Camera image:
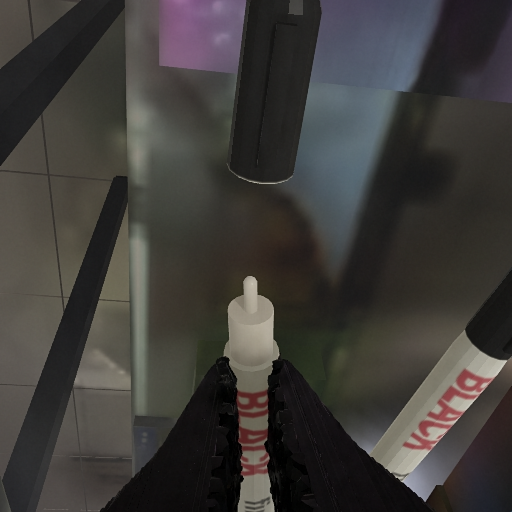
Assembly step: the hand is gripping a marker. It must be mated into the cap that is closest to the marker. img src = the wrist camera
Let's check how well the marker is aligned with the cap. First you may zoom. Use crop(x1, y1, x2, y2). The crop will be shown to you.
crop(120, 120, 410, 410)
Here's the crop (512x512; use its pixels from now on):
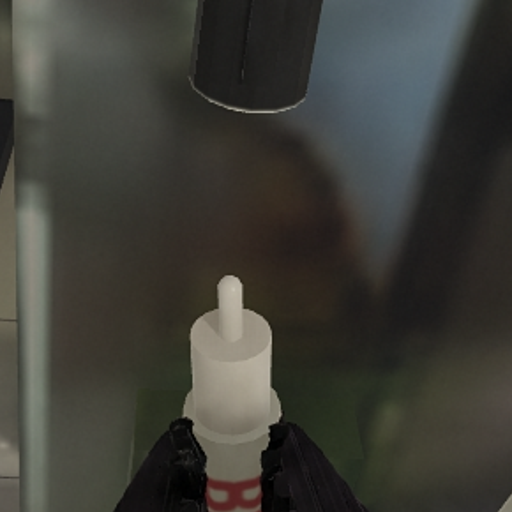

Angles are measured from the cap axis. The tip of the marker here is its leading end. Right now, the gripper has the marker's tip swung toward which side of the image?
Left

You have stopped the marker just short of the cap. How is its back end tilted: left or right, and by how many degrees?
Right, 8°

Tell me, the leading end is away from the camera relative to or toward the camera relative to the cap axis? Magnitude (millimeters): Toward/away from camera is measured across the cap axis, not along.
Toward, 9.5 mm

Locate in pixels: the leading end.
(229, 278)

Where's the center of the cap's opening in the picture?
(248, 86)

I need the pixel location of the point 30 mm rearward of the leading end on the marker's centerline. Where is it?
(233, 496)

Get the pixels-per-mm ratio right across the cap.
11.5

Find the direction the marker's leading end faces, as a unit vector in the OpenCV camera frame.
[-0.01, -0.80, -0.60]

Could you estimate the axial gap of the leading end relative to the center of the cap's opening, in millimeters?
13.8 mm

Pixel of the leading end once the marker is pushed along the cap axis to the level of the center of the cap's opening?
(251, 142)

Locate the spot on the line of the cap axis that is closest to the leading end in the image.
(229, 215)
